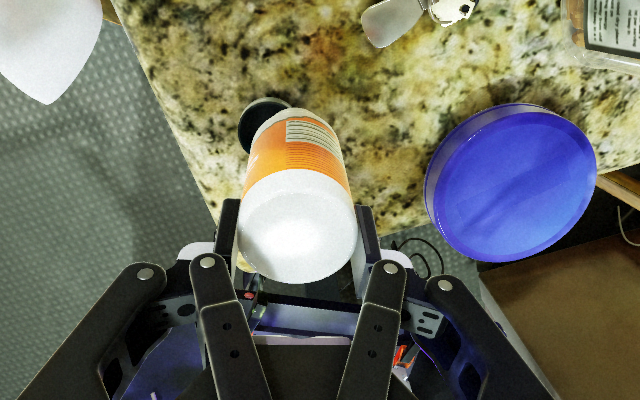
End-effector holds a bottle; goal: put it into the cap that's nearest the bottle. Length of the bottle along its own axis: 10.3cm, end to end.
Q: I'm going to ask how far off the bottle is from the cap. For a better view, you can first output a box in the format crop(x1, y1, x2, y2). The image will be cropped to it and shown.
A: crop(130, 40, 380, 290)
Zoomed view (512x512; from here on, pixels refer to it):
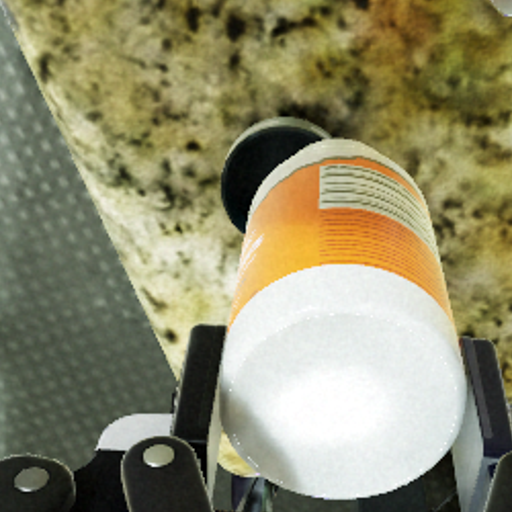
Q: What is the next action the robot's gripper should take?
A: Swing the bottle's tail end 6.3° to the near side, pivoting on its leading end. Move the bottle 16.0 mm left and 1.1 mm to the far side. Then guide it straight in.
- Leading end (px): (338, 197)
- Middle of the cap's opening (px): (285, 190)
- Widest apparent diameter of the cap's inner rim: 123 px
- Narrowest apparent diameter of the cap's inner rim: 116 px
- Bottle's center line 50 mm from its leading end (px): (340, 279)
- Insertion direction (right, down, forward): [-0.07, -0.44, 0.90]
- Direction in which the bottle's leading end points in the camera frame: [-0.06, -0.54, 0.84]
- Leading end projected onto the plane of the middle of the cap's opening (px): (338, 189)
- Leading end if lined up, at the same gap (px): (284, 199)
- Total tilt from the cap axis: 6.3°
